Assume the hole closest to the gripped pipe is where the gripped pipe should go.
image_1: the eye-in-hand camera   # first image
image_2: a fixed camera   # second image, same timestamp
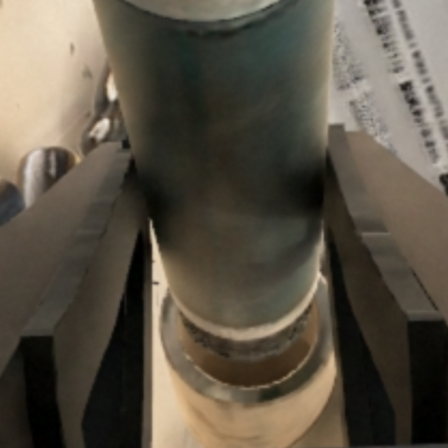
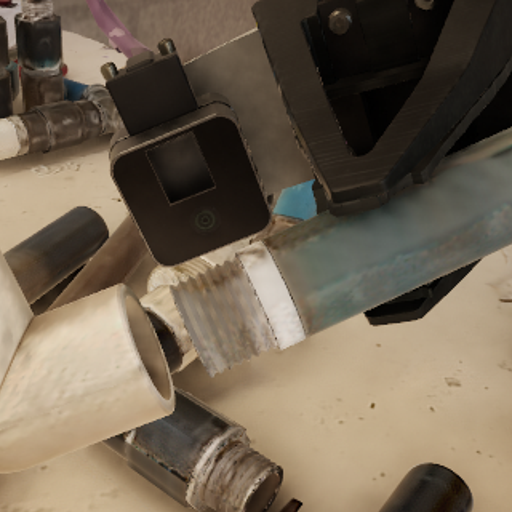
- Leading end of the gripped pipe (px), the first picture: (245, 296)
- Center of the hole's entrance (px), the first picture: (247, 319)
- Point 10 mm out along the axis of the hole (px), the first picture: (244, 293)
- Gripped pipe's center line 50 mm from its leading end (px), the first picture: (231, 164)
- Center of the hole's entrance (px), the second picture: (148, 347)
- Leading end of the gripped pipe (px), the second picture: (190, 331)
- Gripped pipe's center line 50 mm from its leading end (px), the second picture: (421, 226)
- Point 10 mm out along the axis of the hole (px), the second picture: (196, 329)
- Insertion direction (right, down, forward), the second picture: [-0.93, 0.36, 0.04]
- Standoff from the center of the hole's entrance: 8.7 mm
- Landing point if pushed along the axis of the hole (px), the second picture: (148, 347)
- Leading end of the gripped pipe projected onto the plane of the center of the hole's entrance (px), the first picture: (247, 318)
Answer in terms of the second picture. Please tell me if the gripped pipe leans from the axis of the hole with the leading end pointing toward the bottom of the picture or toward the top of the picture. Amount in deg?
Down, 3 degrees
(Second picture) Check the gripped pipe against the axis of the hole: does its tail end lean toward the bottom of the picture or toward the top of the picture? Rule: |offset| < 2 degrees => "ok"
Up
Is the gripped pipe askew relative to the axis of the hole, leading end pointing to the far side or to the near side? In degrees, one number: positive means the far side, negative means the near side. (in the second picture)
-4
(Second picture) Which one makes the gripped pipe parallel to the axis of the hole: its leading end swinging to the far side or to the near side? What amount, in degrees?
Far side, 4 degrees
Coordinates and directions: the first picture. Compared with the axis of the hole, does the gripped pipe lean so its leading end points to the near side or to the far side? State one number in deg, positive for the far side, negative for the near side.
6
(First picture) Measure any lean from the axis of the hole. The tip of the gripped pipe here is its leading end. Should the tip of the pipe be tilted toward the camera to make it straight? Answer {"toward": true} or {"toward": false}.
{"toward": true}
